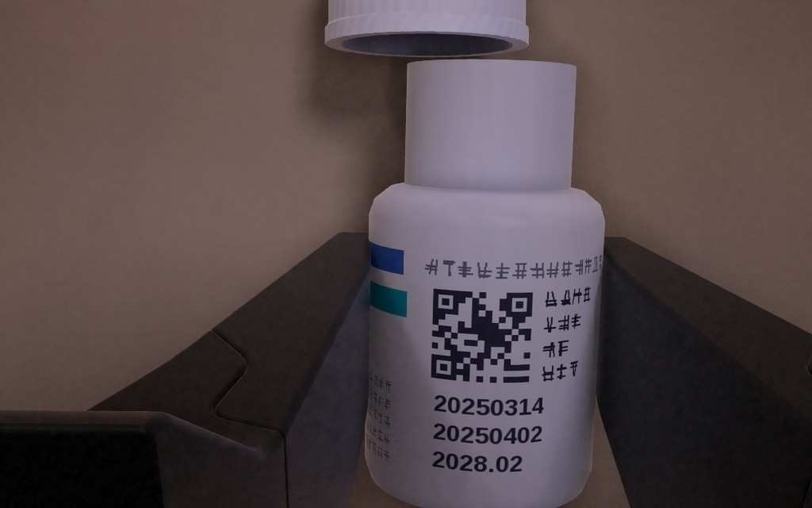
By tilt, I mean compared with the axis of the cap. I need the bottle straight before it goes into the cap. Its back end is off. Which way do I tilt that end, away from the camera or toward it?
Toward the camera.
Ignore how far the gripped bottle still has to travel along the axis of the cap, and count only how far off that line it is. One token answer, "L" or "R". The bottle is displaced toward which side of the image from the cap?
R
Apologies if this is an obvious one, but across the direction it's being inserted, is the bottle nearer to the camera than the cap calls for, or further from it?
nearer
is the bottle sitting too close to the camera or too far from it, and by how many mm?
too close to the camera, 8.4 mm
